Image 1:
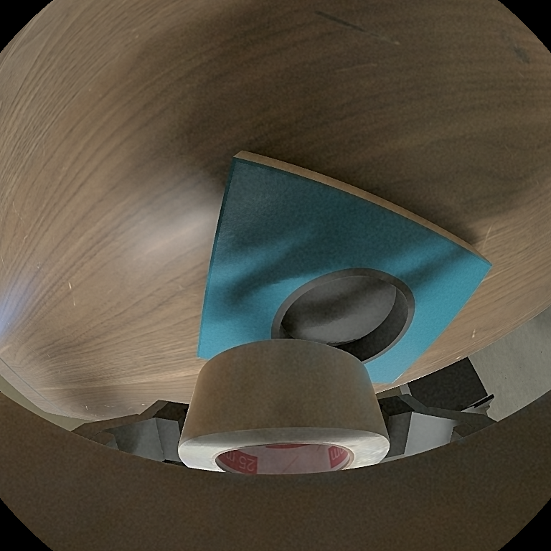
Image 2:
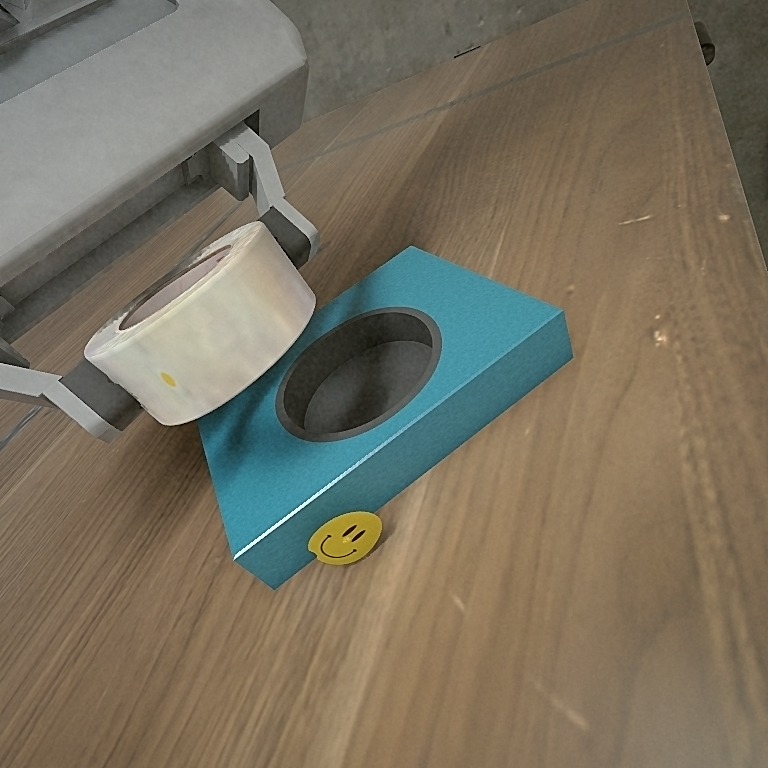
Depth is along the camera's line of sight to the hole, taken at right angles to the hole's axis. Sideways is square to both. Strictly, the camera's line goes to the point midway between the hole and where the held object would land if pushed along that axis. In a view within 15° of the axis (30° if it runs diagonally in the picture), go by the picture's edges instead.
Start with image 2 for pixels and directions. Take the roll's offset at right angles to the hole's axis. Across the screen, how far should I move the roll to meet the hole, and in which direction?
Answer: 32.7 mm to the right

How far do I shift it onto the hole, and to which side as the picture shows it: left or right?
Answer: 32.7 mm to the right

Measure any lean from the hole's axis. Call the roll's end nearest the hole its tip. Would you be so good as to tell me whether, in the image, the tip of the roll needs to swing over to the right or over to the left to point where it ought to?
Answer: It needs to swing 3° over to the left.

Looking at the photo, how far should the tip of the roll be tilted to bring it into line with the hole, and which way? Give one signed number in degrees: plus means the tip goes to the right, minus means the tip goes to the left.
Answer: -3°

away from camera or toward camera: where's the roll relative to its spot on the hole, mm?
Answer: toward camera, 7.4 mm

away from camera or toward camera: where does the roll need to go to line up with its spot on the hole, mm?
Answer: away from camera, 7.4 mm

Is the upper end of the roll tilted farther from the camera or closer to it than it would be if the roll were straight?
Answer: farther

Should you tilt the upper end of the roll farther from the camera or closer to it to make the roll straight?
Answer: closer

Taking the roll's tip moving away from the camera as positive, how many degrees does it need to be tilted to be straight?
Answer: 7°
